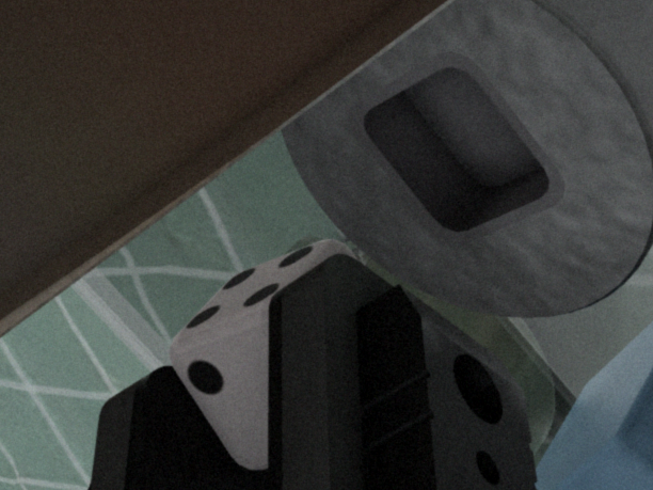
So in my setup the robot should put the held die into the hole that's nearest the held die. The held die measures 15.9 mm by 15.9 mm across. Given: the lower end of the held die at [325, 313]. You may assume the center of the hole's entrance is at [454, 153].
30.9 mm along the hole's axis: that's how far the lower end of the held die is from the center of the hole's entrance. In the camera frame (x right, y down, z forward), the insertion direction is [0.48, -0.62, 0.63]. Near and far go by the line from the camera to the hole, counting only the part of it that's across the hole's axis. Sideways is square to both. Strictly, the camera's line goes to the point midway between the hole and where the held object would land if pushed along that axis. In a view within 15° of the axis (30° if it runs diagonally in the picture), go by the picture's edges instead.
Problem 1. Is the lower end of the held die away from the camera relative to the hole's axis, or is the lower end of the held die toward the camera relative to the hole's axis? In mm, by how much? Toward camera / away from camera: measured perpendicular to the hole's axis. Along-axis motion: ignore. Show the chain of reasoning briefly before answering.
Leading end at [325, 313], hole at [454, 153]
Gap along the axis ≈ 30.9 mm
Pushed straight in, it lands at [461, 144]
Its miss has a component of 11.9 px toward the camera
Scale that way ≈ 6.21 px/mm
Offset = 11.9 / 6.21 = 1.9 mm
=> Toward, 1.9 mm

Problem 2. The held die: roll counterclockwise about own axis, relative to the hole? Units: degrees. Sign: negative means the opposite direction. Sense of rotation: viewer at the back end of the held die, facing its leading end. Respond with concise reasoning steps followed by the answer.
Across its leading end, its midline runs from [286, 249] to [363, 375]
Matched to the hole, that would run from [279, 252] to [370, 372]
So it's rolled about 7° clockwise
=> -7

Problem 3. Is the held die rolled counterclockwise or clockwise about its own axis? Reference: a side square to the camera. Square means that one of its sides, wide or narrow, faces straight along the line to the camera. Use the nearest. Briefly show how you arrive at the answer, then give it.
Across its leading end, its midline runs from [286, 249] to [363, 375]
Square to the camera, that would run from [266, 265] to [385, 361]
So it's rolled about 25° clockwise
=> Clockwise

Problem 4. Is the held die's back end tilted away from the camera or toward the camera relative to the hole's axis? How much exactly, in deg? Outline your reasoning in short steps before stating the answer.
Leading end at [325, 313]
10 mm back along its center line: [282, 366]
If it were straight, that would be at [273, 378]
The difference has a component of 13.1 px toward the camera
At about 5.82 px/mm, that's 13.1 / 5.82 = 2.3 mm
Its back end leans asin(2.3 / 10) = 13° that way, so its leading end points away from the camera
=> Toward, 13 deg

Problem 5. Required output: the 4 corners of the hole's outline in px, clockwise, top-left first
[353, 118], [459, 58], [560, 189], [449, 238]

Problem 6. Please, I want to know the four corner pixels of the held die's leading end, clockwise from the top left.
[230, 271], [346, 225], [424, 355], [306, 393]

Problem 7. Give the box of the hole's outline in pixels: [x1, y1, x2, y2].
[353, 58, 560, 238]

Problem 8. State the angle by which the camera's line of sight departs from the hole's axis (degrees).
45 deg

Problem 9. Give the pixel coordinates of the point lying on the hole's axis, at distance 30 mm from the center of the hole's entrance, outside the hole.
[323, 316]

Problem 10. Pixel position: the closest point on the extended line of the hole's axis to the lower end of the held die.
[318, 322]

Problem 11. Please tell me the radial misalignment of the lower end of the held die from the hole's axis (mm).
1.9 mm
